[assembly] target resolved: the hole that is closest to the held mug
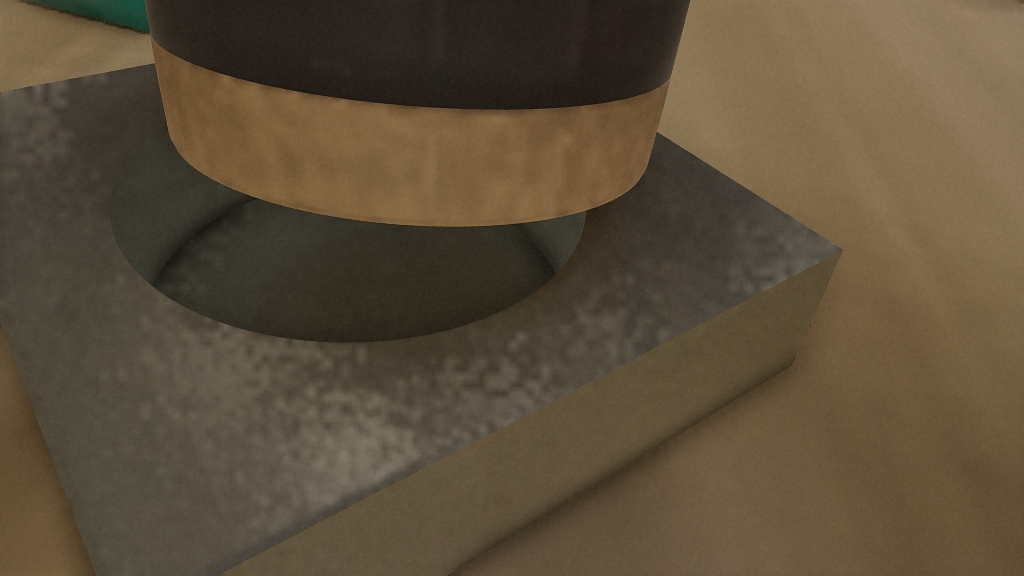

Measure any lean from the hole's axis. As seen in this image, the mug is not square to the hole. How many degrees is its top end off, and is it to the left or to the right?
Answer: 2 degrees, to the right
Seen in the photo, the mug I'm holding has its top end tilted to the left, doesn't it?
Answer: No
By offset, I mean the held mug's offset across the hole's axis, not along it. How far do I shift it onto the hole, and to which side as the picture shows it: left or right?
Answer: 9.7 mm to the left
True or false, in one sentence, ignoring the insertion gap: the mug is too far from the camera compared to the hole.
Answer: False, it is not too far from the camera.
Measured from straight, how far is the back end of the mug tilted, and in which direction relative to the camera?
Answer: 12°, away from the camera
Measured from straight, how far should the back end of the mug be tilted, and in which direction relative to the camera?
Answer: 12°, toward the camera
